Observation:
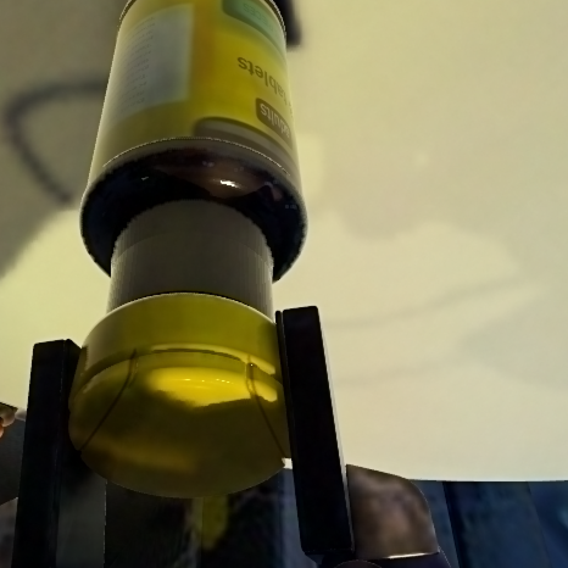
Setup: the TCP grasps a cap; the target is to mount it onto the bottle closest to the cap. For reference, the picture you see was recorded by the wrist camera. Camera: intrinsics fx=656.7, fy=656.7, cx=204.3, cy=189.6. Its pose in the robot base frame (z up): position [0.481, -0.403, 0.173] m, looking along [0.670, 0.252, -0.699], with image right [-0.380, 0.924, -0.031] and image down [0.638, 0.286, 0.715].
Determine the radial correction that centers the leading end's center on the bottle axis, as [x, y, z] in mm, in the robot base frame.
[-2.0, -0.6, 0.0]

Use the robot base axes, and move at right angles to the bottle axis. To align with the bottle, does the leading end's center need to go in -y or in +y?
-y

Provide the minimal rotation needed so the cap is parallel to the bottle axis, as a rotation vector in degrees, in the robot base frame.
[-2, 7, 0]

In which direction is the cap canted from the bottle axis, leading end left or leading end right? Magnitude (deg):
left, 1 deg

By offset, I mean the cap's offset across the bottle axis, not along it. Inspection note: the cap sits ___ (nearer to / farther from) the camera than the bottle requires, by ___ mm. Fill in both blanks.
Farther from, 2 mm

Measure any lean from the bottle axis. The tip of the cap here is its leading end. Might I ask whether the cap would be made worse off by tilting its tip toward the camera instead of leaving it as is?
No

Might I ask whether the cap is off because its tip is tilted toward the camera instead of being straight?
No
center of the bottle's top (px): [188, 342]
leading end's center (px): [187, 365]
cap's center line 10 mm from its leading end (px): [185, 412]
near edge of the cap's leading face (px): [190, 292]
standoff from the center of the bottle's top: 4 mm
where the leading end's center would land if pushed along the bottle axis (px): [188, 348]
